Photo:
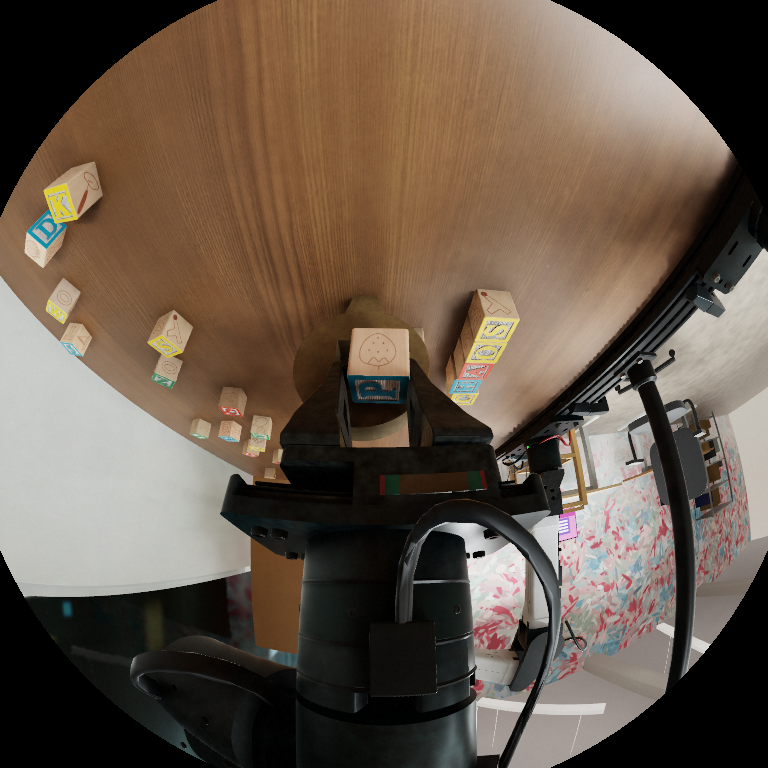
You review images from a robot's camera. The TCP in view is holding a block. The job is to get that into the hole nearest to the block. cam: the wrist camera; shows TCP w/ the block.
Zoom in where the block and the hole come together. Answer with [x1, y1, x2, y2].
[290, 300, 480, 490]
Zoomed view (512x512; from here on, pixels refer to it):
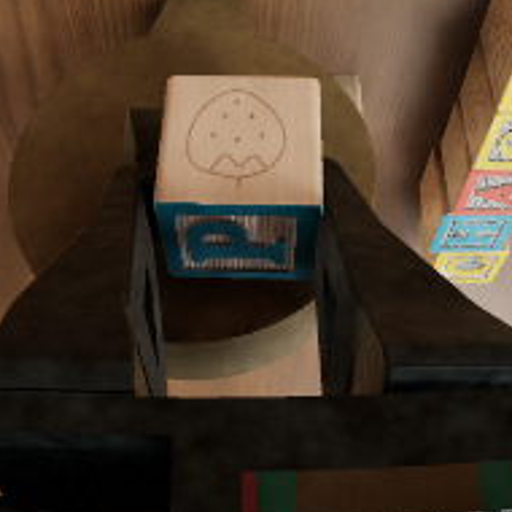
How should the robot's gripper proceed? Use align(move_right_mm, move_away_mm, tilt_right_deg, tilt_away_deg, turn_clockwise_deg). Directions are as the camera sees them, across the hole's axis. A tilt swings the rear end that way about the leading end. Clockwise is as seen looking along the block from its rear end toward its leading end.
align(-11.0, 19.8, 0, -1, 0)
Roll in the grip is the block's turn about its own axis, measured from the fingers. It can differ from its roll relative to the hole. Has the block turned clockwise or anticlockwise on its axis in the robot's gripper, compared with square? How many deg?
Clockwise, 2°
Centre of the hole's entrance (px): [189, 164]
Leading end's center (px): [243, 217]
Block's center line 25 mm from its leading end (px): [240, 150]
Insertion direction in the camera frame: [0.01, 0.48, 0.88]
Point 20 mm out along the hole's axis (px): [183, 114]
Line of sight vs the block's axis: 31°
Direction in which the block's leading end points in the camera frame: [0.01, 0.50, 0.87]
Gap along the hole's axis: 7.5 mm
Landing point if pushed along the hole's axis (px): [243, 233]
